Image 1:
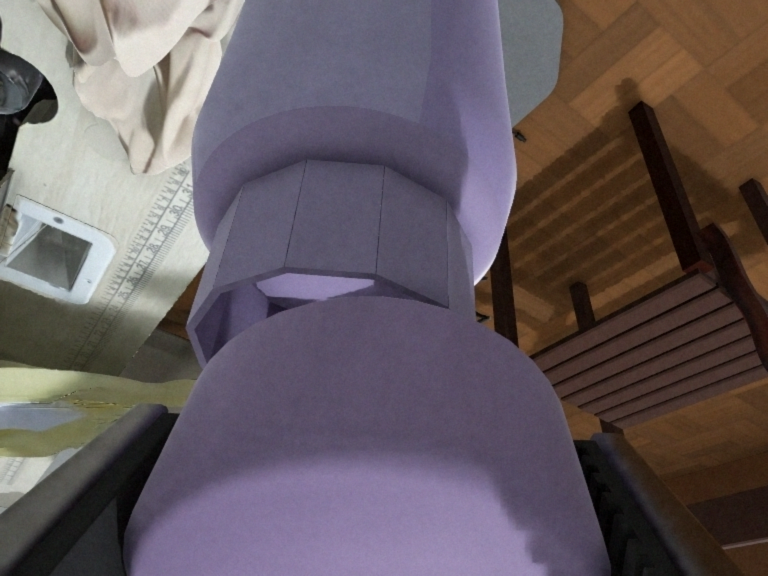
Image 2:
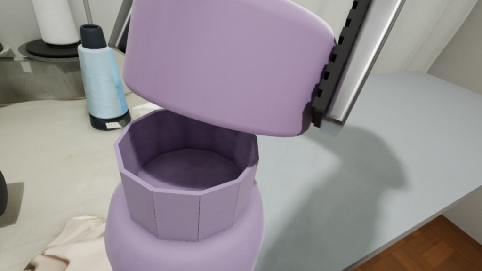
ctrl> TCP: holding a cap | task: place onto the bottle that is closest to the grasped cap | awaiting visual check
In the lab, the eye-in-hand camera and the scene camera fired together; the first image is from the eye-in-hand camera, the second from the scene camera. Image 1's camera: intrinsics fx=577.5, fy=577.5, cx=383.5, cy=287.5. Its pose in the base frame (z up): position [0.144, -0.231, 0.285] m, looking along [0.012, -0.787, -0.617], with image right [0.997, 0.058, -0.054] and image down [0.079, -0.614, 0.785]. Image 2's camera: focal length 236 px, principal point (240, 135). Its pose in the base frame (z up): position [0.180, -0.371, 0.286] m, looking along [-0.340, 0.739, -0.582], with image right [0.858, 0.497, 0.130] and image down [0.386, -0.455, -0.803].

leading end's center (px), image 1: (375, 447)
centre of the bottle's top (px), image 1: (332, 358)
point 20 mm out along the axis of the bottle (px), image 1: (318, 472)
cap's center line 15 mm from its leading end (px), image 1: (368, 536)
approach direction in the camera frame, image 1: [0.05, -0.79, 0.62]
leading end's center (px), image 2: (220, 102)
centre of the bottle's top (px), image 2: (191, 140)
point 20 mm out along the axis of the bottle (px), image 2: (191, 88)
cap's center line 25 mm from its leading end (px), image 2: (243, 18)
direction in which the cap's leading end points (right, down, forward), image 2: [-0.28, 0.92, 0.28]
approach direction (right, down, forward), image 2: [-0.13, 0.80, 0.58]
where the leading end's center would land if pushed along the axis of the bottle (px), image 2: (216, 144)
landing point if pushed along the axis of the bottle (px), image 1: (381, 351)

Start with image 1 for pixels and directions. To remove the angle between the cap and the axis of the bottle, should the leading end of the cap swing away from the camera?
no

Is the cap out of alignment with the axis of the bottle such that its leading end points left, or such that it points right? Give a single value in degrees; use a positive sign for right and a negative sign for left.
1.4

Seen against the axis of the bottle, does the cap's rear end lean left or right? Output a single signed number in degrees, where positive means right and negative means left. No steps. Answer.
-1.4

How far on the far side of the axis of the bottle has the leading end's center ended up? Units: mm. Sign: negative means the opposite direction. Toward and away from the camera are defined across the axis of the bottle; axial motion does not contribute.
-3.9

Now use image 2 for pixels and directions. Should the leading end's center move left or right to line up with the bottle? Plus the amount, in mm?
left, 8.9 mm
